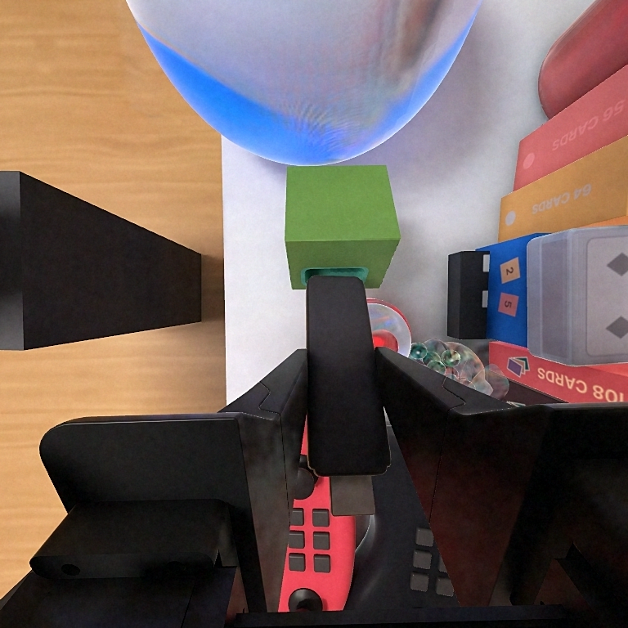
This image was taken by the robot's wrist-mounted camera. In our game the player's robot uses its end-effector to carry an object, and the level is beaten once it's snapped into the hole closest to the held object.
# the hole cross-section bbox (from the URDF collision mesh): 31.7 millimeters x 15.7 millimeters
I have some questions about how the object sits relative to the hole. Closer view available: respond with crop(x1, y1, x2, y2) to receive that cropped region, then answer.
crop(130, 140, 460, 470)
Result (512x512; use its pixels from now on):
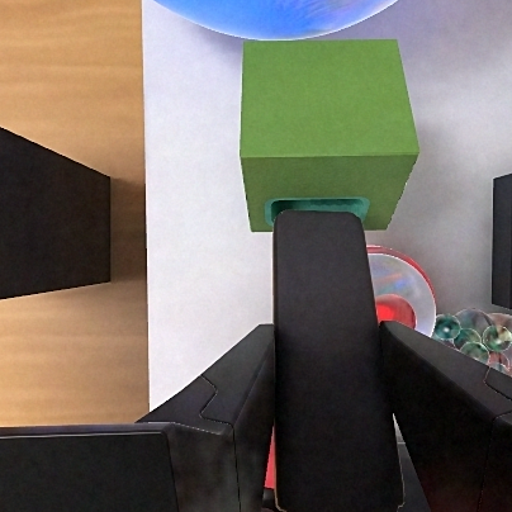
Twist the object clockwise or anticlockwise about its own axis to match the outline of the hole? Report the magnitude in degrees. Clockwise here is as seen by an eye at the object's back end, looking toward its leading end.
5° anticlockwise
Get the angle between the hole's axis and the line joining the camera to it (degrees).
57
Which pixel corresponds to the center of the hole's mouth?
(316, 212)
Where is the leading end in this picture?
(316, 218)
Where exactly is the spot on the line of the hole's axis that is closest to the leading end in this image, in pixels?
(317, 233)
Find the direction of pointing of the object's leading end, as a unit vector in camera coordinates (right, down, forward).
[-0.02, -0.85, 0.53]
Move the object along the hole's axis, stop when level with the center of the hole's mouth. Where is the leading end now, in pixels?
(314, 196)
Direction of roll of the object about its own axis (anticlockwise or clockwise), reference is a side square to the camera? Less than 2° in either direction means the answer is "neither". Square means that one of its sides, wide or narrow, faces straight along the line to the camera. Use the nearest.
Clockwise
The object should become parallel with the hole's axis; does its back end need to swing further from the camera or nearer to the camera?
Further
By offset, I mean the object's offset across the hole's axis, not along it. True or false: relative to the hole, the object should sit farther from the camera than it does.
True
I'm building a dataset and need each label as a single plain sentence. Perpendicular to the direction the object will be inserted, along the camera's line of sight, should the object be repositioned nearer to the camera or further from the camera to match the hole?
It should be repositioned further from the camera.
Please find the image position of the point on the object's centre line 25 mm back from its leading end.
(321, 286)
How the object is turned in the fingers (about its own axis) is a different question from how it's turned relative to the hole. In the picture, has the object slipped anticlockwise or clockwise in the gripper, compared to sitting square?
clockwise
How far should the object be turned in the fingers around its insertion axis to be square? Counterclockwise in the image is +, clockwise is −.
6°
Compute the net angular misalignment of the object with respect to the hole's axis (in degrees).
7
